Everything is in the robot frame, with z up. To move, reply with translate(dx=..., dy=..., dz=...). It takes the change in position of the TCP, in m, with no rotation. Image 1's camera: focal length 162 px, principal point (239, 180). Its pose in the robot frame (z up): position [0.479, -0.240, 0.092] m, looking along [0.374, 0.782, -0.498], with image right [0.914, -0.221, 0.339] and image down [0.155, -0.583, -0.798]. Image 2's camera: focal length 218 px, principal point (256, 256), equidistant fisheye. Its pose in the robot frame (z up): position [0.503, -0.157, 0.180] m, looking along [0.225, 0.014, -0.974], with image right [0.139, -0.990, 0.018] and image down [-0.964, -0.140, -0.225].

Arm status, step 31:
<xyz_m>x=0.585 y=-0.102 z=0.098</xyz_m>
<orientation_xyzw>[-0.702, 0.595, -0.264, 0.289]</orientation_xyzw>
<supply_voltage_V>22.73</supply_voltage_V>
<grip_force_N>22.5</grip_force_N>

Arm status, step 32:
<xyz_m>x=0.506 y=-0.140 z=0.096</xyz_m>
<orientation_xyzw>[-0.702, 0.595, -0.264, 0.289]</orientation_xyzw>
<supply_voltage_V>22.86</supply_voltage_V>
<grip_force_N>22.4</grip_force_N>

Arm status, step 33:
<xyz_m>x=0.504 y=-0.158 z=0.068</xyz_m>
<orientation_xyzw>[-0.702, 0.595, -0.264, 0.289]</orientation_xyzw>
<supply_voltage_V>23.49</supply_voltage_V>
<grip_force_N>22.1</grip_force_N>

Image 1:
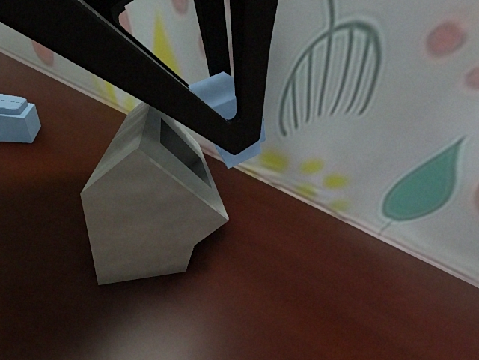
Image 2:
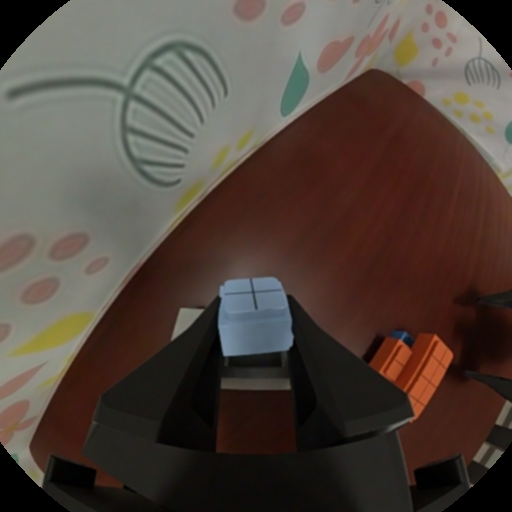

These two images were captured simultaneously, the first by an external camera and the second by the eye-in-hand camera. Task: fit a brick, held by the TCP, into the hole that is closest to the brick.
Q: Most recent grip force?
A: 22.1 N

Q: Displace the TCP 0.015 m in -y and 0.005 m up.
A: translate(dx=0.000, dy=-0.015, dz=0.005)

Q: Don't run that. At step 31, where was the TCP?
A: x=0.585 y=-0.102 z=0.098
